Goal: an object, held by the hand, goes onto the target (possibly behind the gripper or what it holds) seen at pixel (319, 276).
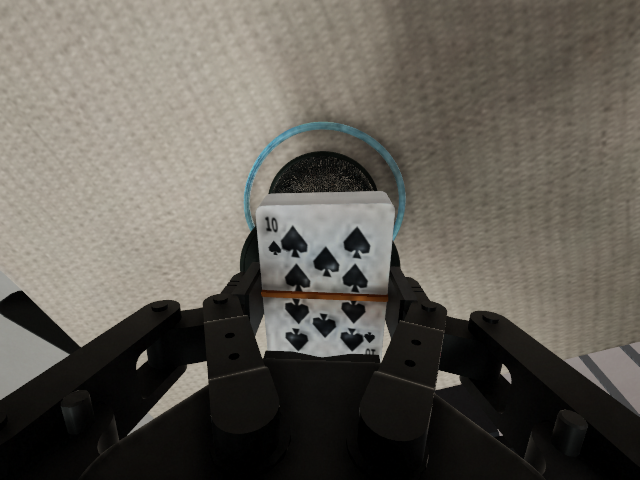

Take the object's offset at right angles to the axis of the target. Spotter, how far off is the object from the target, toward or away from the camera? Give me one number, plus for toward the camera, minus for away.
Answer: +8 mm
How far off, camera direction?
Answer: 8 mm too close to the camera.
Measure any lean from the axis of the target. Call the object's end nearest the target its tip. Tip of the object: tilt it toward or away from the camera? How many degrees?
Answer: Toward, 5°
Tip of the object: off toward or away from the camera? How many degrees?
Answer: Away, 5°
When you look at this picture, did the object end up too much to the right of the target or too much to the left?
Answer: right
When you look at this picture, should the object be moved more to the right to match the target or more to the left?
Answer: left
